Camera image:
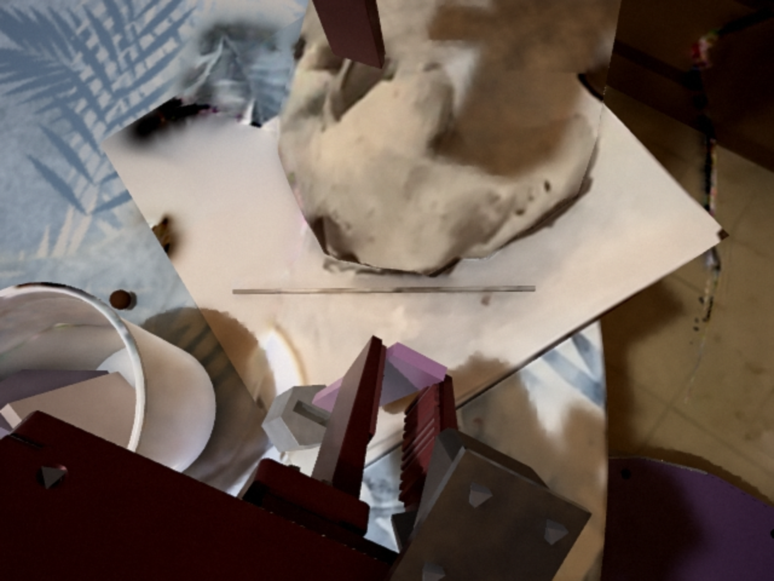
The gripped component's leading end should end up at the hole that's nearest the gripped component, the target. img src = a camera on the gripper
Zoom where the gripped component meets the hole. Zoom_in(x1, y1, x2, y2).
zoom_in(250, 340, 380, 470)
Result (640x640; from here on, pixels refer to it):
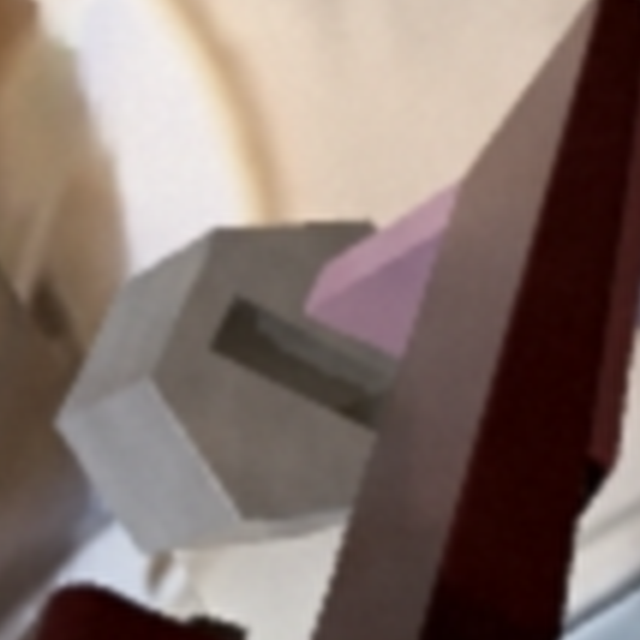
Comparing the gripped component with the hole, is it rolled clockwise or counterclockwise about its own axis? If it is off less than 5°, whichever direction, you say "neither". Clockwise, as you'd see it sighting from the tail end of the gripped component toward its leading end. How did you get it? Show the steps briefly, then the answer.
Across its leading end, its midline runs from [313, 289] to [488, 372]
Matched to the hole, that would run from [313, 288] to [487, 373]
So it's rolled about 1° counterclockwise
Final answer: neither
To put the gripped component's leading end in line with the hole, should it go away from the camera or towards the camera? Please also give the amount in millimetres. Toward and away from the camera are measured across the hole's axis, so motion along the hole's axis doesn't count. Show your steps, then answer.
Leading end at [401, 331], hole at [308, 365]
Gap along the axis ≈ 20.3 mm
Pushed straight in, it lands at [328, 362]
Its miss has a component of 19.8 px away from the camera
Scale that way ≈ 9.01 px/mm
Offset = 19.8 / 9.01 = 2.2 mm
Final answer: Towards, 2.2 mm
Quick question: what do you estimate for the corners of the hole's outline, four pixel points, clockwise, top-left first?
[234, 294], [405, 382], [382, 437], [209, 349]
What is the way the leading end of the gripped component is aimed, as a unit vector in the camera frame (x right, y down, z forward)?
[-0.38, 0.33, 0.87]
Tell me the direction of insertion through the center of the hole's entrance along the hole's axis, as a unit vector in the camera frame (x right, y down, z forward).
[-0.46, 0.34, 0.82]
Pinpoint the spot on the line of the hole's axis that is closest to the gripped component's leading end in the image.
[380, 334]
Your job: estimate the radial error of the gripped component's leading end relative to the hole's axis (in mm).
2.3 mm
